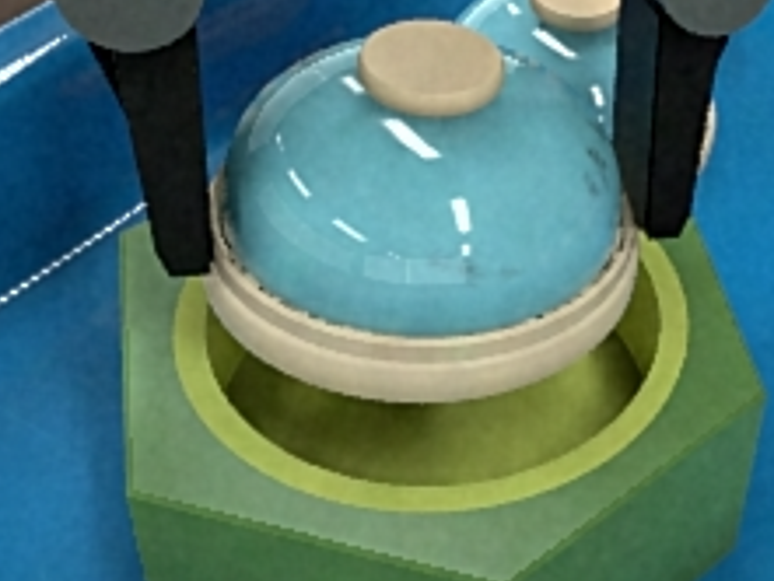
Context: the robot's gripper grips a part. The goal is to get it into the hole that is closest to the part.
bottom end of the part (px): [426, 258]
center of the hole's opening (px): [441, 311]
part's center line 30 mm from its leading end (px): [430, 105]
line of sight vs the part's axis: 49.6 degrees
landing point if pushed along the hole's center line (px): [426, 295]
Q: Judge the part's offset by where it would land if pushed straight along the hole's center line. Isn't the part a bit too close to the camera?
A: No
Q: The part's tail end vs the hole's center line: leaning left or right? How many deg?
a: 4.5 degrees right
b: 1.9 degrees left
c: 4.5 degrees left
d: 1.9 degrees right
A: d
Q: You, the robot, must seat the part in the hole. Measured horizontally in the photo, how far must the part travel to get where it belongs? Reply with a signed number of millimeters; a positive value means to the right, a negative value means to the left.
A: +2.3 mm
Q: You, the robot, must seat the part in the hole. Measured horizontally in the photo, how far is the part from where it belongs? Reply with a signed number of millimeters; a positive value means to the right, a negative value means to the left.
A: -2.3 mm
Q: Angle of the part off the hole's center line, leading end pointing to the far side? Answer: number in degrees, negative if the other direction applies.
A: -3.5
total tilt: 3.9 degrees
